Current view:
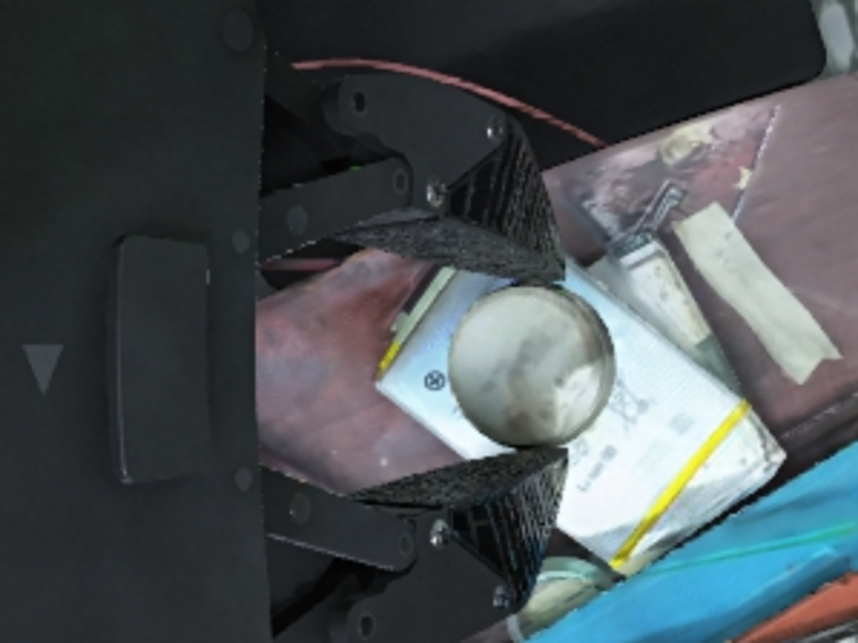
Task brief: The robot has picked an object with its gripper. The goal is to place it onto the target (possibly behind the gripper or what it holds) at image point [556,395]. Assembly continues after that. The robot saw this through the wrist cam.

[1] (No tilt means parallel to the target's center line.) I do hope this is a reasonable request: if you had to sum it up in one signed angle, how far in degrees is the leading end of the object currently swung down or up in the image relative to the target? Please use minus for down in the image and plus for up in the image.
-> -13°
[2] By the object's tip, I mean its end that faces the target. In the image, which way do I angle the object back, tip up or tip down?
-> Tip up
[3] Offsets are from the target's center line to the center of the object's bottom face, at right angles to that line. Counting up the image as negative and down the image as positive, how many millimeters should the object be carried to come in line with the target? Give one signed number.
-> +14.7 mm
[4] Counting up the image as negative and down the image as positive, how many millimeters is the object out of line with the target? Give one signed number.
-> -14.7 mm
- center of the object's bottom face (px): [535, 365]
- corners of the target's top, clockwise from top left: [505, 202], [748, 405], [610, 566], [371, 385]
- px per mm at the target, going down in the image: 3.3
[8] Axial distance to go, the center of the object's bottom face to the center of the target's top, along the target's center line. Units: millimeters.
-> Unclear at this size: about 7 to 32 mm. A closer look would help.
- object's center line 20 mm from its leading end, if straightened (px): [525, 385]
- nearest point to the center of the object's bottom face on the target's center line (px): [546, 420]
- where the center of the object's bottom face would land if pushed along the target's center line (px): [546, 346]
